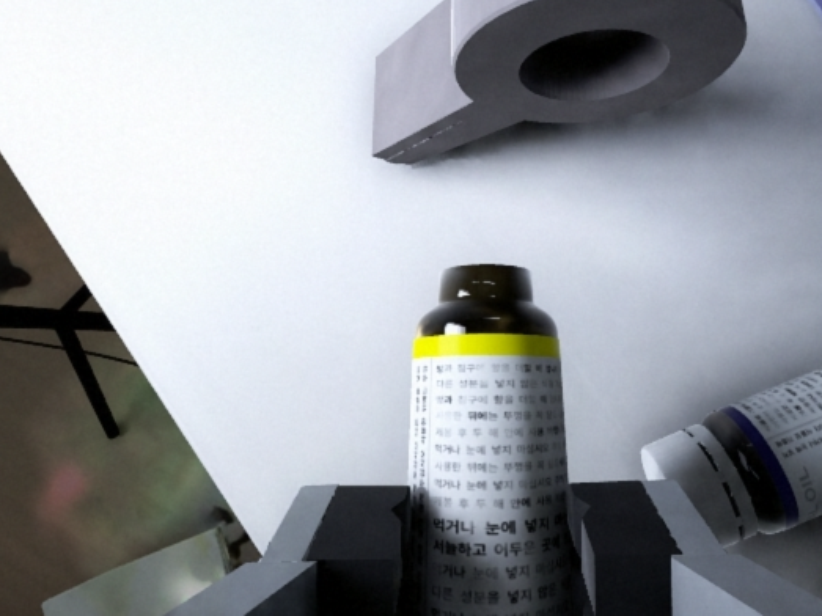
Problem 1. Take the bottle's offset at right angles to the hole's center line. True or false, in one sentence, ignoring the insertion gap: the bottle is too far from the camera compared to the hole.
True, it is too far from the camera.
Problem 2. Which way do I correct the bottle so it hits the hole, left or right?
right
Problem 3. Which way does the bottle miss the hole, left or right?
left
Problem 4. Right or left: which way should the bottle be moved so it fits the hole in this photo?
right
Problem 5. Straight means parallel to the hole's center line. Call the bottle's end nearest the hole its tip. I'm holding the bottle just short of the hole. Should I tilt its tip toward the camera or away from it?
Toward the camera.
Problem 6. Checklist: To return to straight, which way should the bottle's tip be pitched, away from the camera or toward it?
The tip should be pitched 5° toward the camera.
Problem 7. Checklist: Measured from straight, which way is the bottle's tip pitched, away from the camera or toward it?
The tip is pitched 5° away from the camera.
